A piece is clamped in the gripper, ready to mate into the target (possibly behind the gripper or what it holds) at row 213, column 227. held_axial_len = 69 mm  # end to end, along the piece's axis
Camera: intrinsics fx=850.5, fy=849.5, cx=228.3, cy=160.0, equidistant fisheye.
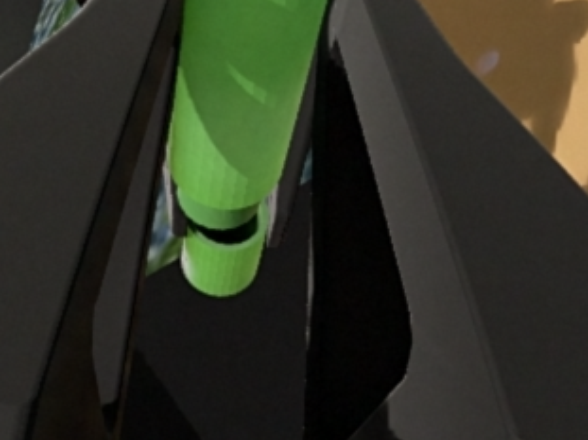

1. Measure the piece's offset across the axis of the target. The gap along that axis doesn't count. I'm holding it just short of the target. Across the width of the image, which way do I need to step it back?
To the right.
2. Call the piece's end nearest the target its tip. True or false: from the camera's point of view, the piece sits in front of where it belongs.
True
